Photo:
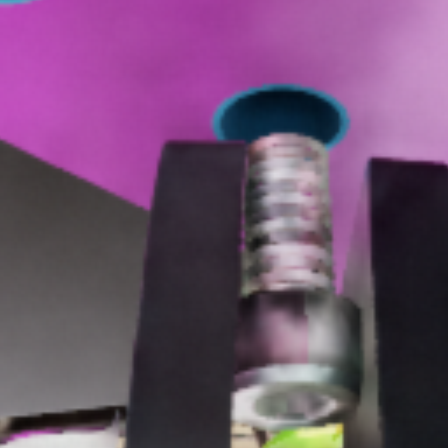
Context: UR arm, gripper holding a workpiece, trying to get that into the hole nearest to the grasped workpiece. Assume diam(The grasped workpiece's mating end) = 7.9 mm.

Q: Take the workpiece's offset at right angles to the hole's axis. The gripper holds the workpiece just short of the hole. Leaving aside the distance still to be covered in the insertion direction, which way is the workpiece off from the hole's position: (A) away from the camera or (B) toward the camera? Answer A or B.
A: B
